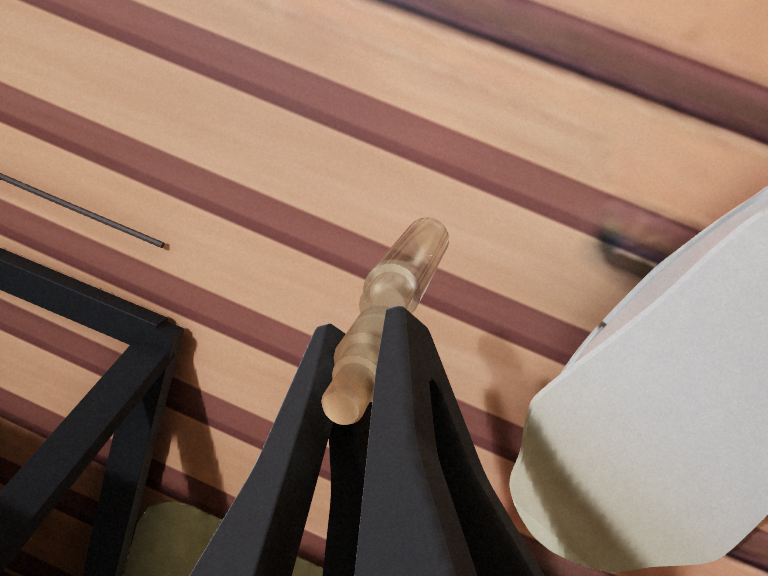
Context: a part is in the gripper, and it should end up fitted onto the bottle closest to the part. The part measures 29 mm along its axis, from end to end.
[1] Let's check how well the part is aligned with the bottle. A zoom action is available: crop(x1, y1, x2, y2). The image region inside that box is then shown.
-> crop(270, 260, 460, 450)
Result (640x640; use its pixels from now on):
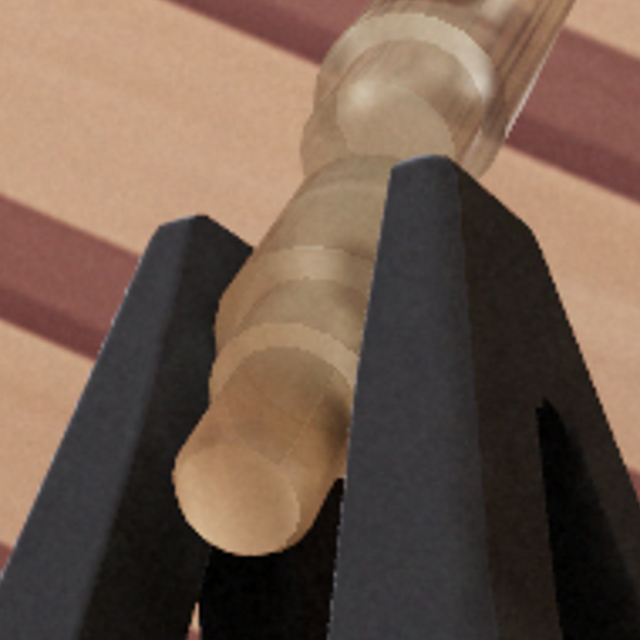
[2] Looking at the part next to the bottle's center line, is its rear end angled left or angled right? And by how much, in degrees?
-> Left, 3°
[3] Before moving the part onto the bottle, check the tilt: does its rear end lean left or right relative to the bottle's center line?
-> Left
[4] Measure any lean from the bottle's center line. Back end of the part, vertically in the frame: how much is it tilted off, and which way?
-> 6°, down
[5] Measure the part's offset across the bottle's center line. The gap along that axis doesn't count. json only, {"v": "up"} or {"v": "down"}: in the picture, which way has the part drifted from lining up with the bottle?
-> {"v": "down"}
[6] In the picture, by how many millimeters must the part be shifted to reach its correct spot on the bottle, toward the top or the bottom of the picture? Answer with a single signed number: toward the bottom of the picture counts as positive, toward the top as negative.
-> -5.0 mm
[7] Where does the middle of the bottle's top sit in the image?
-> [377, 157]
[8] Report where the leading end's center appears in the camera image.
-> [384, 253]
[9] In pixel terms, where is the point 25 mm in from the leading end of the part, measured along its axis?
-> [261, 460]
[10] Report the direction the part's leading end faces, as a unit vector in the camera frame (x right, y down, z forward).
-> [0.27, -0.39, 0.88]
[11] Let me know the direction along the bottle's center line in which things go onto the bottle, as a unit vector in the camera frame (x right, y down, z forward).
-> [0.22, -0.29, 0.93]
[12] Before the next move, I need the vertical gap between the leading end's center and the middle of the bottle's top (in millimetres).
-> 4.0 mm
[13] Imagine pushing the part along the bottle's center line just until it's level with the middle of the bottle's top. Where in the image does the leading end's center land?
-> [397, 230]
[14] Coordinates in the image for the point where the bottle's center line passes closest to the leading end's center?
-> [363, 178]
